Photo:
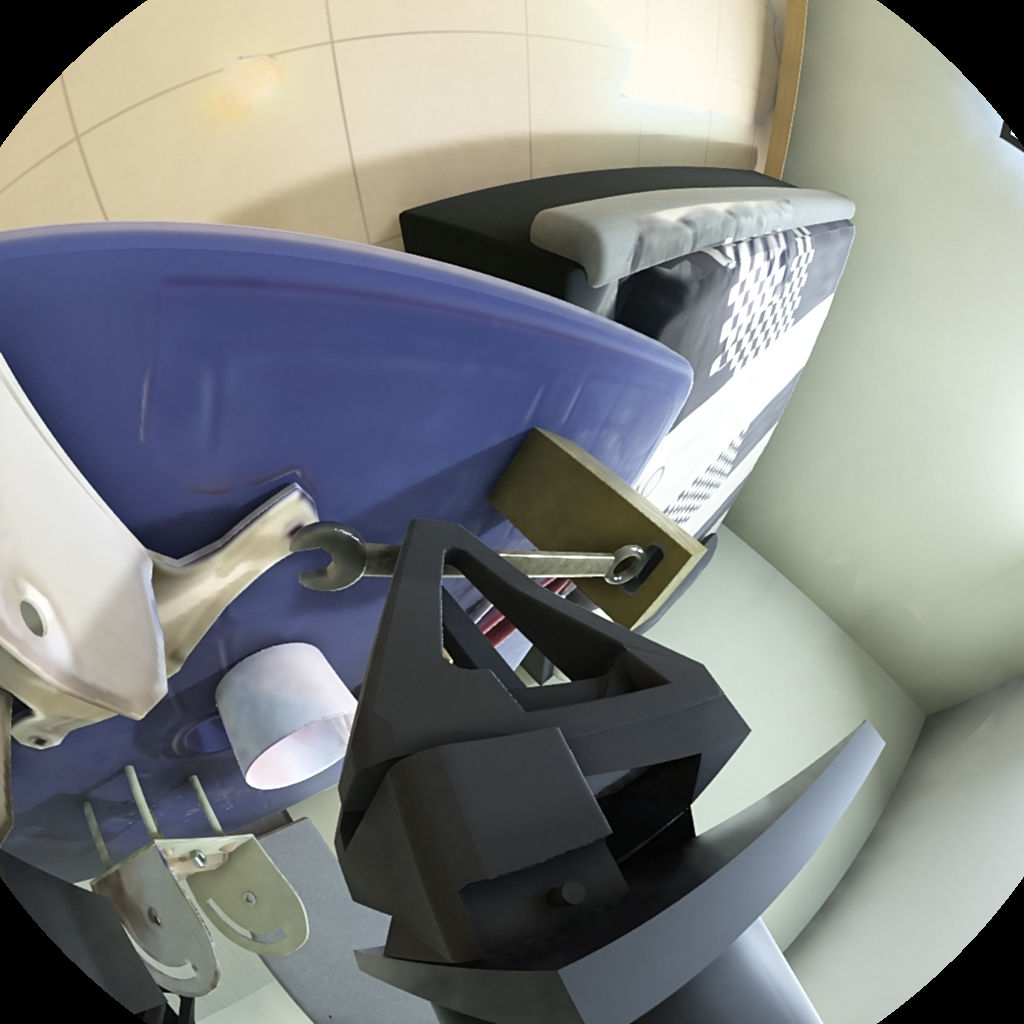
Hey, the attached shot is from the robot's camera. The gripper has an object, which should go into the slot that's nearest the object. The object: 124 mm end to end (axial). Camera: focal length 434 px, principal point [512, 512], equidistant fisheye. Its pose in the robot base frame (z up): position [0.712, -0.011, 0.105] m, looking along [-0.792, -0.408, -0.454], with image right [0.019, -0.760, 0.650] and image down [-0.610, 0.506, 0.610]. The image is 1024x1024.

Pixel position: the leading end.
[641, 564]
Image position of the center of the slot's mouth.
[642, 568]
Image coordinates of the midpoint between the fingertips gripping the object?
[426, 556]
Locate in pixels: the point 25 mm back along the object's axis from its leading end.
[591, 565]
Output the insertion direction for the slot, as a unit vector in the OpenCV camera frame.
[0.55, 0.03, 0.83]
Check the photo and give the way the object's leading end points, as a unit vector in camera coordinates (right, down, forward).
[0.87, 0.07, 0.48]
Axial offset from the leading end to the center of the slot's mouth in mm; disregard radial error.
1.1 mm
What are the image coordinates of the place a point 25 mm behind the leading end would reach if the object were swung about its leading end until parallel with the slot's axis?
[619, 570]
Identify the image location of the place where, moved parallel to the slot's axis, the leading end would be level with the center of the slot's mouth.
[641, 564]
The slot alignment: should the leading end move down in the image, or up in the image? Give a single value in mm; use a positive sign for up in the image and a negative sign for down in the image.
-1.6
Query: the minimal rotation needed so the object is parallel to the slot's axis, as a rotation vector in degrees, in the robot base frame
[18, -16, -15]
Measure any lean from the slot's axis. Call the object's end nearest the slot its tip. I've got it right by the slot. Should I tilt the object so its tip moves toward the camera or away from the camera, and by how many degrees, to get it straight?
Tip away from the camera, 26°
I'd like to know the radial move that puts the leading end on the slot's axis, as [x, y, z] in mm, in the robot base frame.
[-0.9, 0.8, 1.1]
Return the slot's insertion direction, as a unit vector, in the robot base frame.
[-0.67, -0.75, 0.00]
